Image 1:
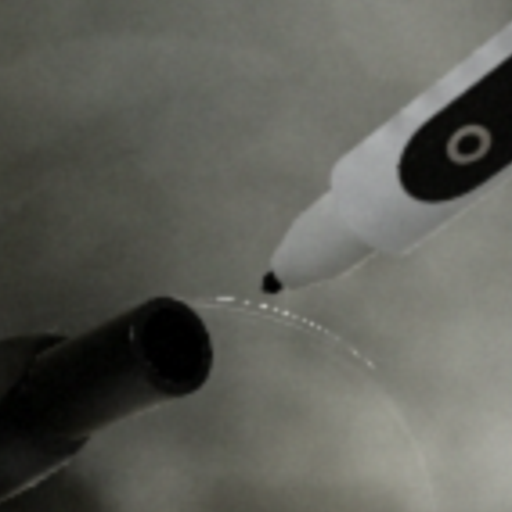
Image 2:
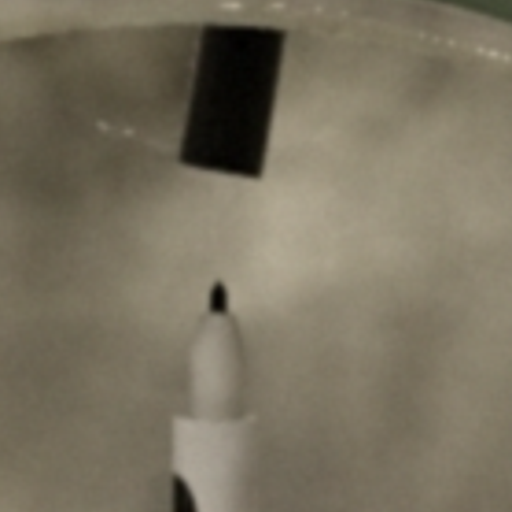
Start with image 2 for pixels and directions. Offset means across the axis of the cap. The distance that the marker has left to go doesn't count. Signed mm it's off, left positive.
-2 mm
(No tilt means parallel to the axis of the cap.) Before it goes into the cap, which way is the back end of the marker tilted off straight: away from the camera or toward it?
The back end is tilted 4.4° toward the camera.
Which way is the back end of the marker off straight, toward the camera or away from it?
Toward the camera, by 4.4°.
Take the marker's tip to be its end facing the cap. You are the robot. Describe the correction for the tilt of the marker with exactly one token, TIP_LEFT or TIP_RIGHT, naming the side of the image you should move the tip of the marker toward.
TIP_RIGHT
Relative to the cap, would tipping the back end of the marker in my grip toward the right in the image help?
No
